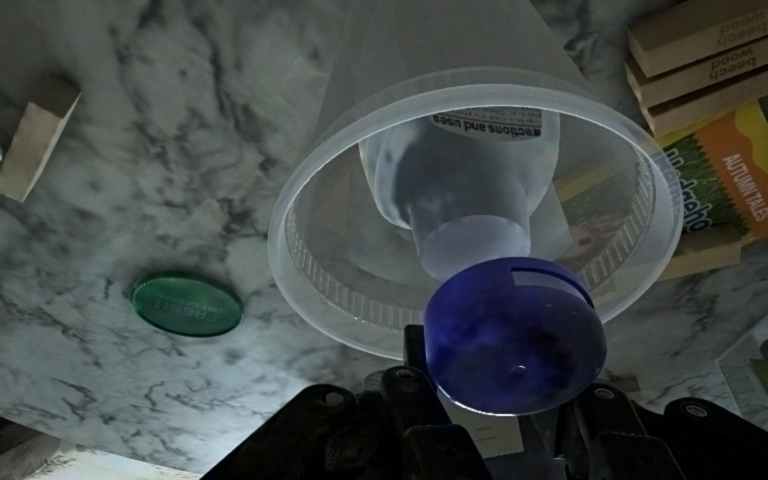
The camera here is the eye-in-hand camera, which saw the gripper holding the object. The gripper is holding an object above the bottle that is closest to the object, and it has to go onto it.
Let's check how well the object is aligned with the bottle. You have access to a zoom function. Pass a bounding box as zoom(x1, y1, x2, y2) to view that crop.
zoom(380, 180, 670, 470)
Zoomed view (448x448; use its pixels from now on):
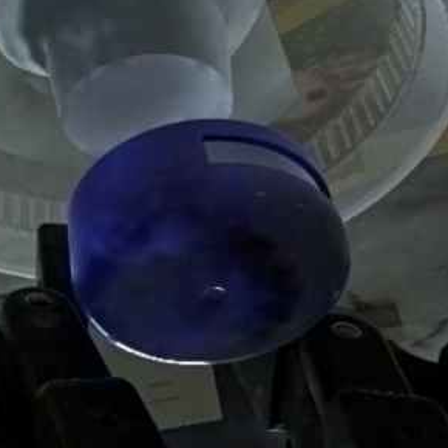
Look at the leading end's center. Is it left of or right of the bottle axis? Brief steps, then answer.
Leading end at (194, 215), bottle at (145, 113)
Gap along the axis ≈ 22.2 mm
Pushed straight on, it lands at (173, 108)
Its miss has a component of 28.5 px right
Scale that way ≈ 5.73 px/mm
Offset = 28.5 / 5.73 = 5.0 mm
Final answer: Right
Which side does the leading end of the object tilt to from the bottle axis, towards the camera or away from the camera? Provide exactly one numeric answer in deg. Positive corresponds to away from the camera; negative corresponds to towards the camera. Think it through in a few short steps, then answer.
If it were straight, the object would be seen about 58° from end-on
It's seen about 48° from end-on
Its rear end leans 58 - 48 = 10° towards the camera, so its leading end points away from the camera
Final answer: 10
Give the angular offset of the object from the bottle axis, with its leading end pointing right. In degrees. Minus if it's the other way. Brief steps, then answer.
Leading end at (194, 215)
10 mm back along its center line: (206, 264)
If it were straight, that would be at (205, 272)
The difference has a component of 2.2 px right
At about 6.89 px/mm, that's 2.2 / 6.89 = 0.3 mm
Its rear end leans asin(0.3 / 10) = 2° that way, so its leading end points left
Final answer: -2
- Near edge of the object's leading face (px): (178, 120)
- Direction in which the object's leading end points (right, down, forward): [0.01, -0.61, 0.79]
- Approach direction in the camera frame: [0.00, -0.75, 0.67]
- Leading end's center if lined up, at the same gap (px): (162, 220)
